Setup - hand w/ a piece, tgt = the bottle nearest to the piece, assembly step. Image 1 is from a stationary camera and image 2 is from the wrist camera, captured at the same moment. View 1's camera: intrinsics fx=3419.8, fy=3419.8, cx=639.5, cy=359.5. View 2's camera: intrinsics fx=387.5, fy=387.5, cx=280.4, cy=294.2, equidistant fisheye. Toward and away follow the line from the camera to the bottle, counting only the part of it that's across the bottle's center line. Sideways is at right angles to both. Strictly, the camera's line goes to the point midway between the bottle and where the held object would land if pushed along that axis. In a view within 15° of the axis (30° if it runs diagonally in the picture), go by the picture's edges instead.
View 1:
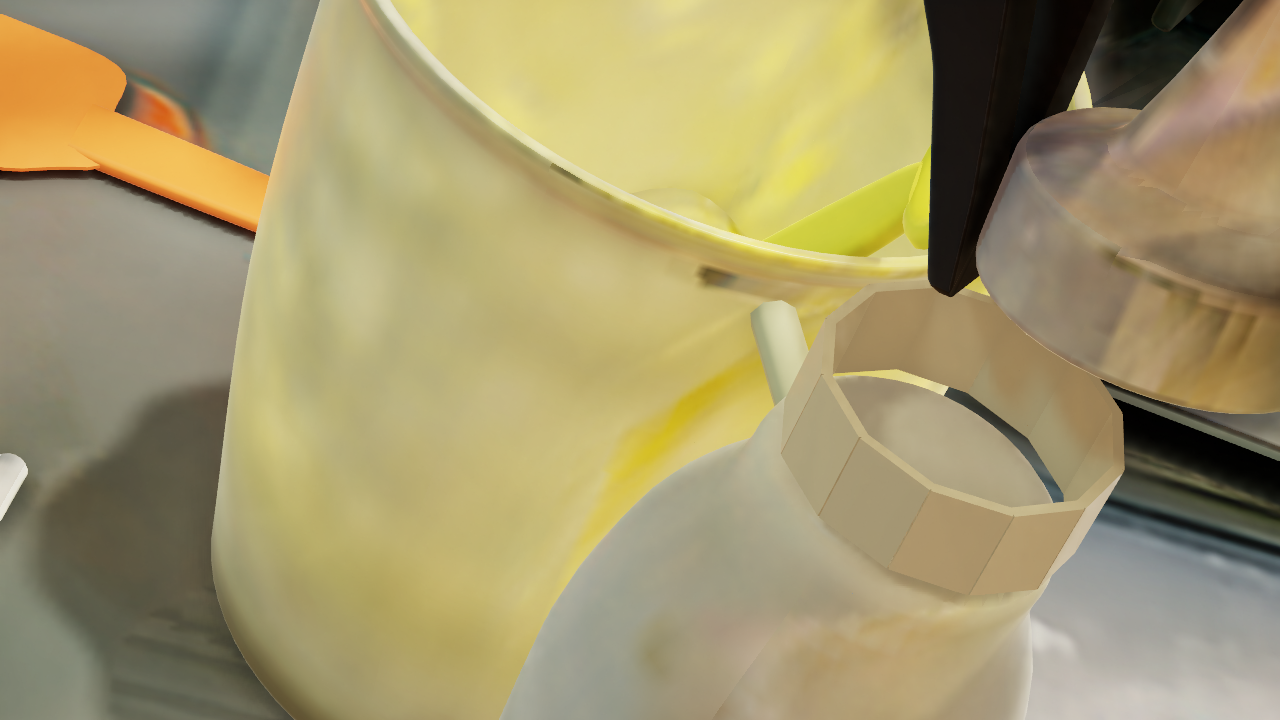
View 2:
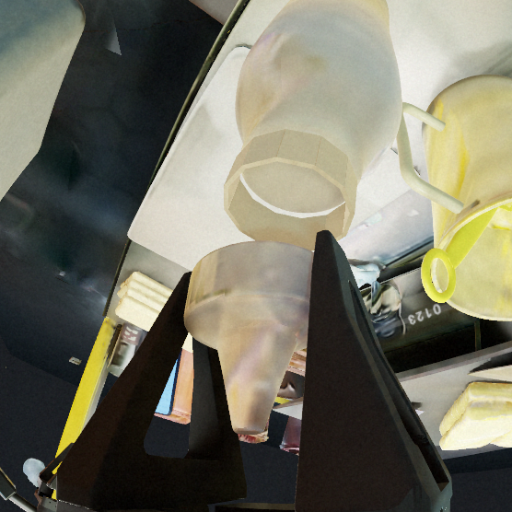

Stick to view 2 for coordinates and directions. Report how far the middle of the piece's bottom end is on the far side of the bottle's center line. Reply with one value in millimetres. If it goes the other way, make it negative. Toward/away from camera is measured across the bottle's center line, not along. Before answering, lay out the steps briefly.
View 2: leading end at (262, 281), bottle at (286, 210)
View 1: leading end at (1153, 314), bottle at (974, 394)
Let g be the gap along the axis, d the offset away from view 2's camera, and s the offset to the right in view 2
s ≈ -1.8 mm
In view 2 it looks 22.6 mm out along the axis: 0.73 g + 0.69 d + 0.01 s = 22.6
In view 1 it looks 13.8 mm across the axis (right is positive): 0.72 d - 0.7 s = 13.8
Solving: g = 14.5 mm, d = 17.4 mm
So: 17.4
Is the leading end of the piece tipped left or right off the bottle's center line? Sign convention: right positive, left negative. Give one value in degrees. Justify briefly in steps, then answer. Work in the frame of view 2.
Leading end at (262, 281)
30 mm back along its center line: (258, 374)
If it were straight, that would be at (239, 372)
The difference has a component of 19.0 px right
At about 3.72 px/mm, that's 19.0 / 3.72 = 5.1 mm
Its tail end leans asin(5.1 / 30) = 10° that way, so its leading end points left
So: -10
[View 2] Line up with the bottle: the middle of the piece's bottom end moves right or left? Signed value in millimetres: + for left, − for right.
-1.8
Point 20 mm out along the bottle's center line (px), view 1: (1041, 272)
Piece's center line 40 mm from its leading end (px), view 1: (1266, 18)
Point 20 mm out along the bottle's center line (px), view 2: (273, 264)
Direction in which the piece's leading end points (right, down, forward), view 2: [0.01, -0.85, 0.52]
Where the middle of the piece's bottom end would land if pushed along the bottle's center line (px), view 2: (272, 244)
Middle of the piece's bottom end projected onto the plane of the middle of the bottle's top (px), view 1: (1102, 401)
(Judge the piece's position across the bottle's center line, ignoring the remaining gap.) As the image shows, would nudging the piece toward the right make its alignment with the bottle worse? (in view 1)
Yes
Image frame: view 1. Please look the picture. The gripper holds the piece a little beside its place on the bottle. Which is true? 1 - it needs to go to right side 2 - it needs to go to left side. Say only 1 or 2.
2
